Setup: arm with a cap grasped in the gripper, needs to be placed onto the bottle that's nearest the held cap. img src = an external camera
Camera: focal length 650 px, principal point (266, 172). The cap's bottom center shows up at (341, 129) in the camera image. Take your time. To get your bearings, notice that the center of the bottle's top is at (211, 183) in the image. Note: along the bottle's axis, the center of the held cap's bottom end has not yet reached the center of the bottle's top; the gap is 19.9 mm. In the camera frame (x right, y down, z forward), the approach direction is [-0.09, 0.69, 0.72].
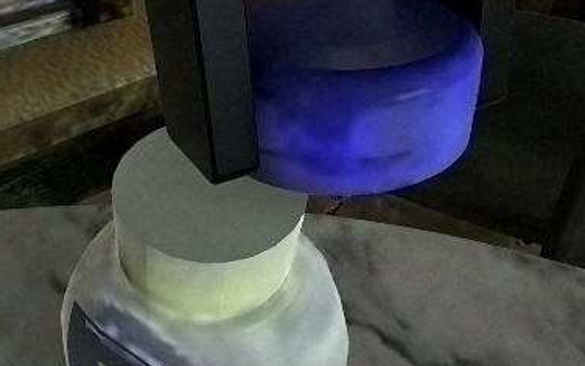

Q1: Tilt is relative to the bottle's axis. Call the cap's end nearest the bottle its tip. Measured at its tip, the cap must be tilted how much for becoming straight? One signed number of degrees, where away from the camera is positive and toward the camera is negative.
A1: +14°
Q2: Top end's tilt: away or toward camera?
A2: away
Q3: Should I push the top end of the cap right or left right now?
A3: Right
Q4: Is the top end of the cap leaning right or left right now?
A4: Left
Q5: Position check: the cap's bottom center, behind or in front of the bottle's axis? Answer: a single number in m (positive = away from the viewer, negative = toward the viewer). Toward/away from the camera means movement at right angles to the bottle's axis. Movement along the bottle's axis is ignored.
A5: -0.0026
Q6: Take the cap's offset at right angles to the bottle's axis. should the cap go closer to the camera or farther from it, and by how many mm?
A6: farther from the camera, 2.6 mm
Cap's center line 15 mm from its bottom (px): (342, 40)
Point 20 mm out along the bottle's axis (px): (215, 100)
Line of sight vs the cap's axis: 62 degrees
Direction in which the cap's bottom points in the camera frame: [0.05, 0.85, 0.53]
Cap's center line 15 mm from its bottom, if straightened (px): (360, 52)
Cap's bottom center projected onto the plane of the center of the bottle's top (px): (322, 209)
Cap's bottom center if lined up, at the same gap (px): (215, 100)
